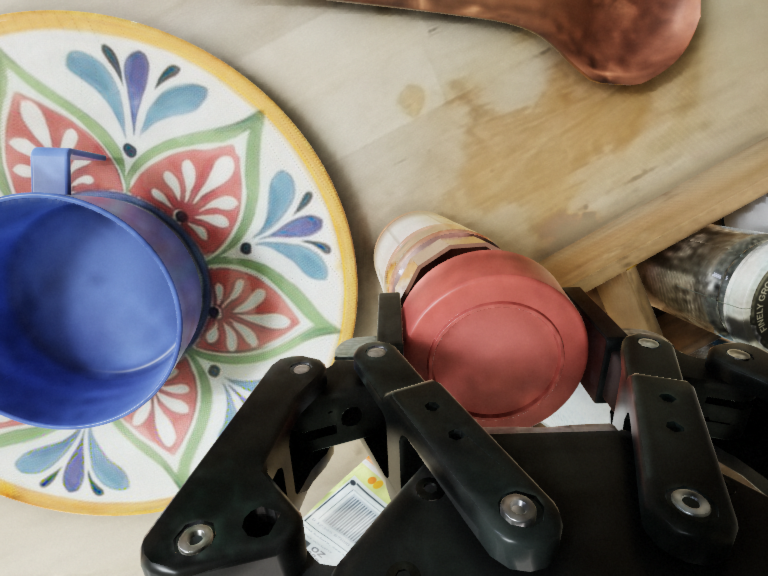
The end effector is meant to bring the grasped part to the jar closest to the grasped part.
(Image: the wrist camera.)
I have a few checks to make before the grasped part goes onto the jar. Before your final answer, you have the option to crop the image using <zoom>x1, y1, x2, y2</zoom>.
<zoom>320, 220, 610, 510</zoom>
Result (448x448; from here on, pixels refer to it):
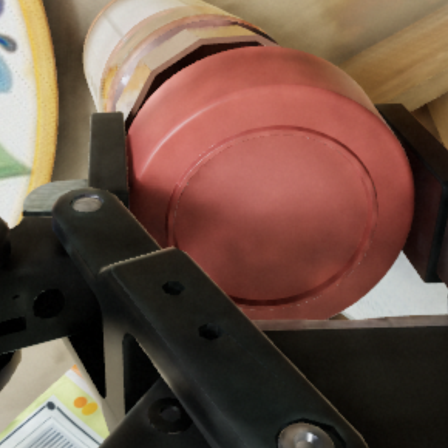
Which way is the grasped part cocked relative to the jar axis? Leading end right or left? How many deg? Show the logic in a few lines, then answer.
Leading end at (251, 171)
20 mm back along its center line: (272, 221)
If it were straight, that would be at (284, 205)
The difference has a component of 10.2 px left
At about 5.18 px/mm, that's 10.2 / 5.18 = 2.0 mm
Its rear end leans asin(2.0 / 20) = 6° that way, so its leading end points right
Answer: Right, 6°
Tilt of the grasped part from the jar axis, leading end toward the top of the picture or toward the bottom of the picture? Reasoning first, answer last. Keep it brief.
Leading end at (251, 171)
20 mm back along its center line: (272, 221)
If it were straight, that would be at (284, 205)
The difference has a component of 17.0 px toward the bottom of the picture
At about 5.02 px/mm, that's 17.0 / 5.02 = 3.4 mm
Its rear end leans asin(3.4 / 20) = 10° that way, so its leading end points toward the top of the picture
Answer: Up
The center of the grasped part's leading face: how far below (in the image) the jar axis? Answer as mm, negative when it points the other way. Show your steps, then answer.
Leading end at (251, 171), jar at (231, 141)
Gap along the axis ≈ 12.5 mm
Pushed straight on, it lands at (235, 154)
Its miss has a component of 12.9 px toward the bottom of the picture
Scale that way ≈ 4.2 px/mm
Offset = 12.9 / 4.2 = 3.1 mm
Answer: +3.1
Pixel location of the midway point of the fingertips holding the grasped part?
(239, 140)
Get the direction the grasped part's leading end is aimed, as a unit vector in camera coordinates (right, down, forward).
[0.00, -0.39, 0.92]
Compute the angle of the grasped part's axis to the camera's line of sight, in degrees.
30°
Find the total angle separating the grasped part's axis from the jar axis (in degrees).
11°
